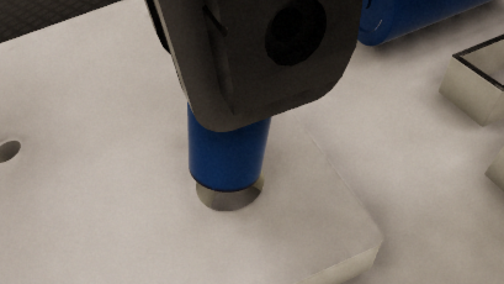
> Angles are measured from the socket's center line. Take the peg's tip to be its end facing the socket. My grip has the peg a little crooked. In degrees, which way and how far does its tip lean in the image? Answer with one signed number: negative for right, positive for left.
16.9°

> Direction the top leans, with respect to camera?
Away from the camera.

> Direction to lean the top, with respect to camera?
Toward the camera.

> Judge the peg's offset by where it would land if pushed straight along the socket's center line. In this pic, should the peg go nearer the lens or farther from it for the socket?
Farther

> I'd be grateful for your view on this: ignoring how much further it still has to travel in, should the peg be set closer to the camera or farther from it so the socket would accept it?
farther

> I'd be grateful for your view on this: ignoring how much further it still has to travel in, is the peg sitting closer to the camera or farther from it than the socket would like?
closer
